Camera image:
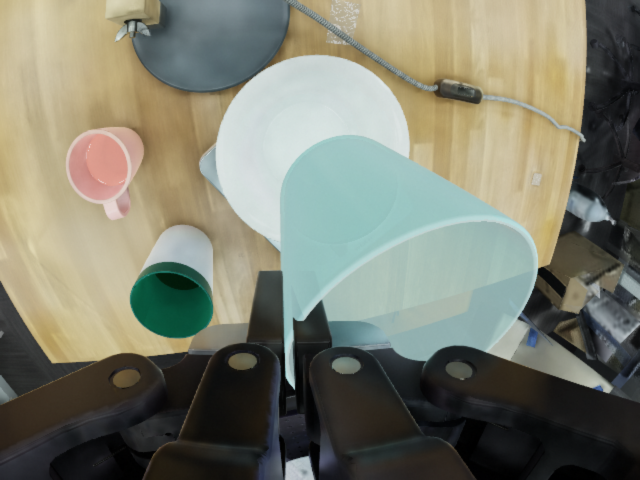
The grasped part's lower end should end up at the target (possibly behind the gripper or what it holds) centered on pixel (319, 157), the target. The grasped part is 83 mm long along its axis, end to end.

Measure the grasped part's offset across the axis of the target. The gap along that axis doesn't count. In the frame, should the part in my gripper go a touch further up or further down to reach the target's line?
down
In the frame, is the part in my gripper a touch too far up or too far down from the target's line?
up
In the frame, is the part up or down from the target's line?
It's up from the line in the frame.
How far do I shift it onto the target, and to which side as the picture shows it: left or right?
14 mm to the right
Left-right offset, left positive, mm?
14 mm
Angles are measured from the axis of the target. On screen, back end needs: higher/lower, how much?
Higher, 8°
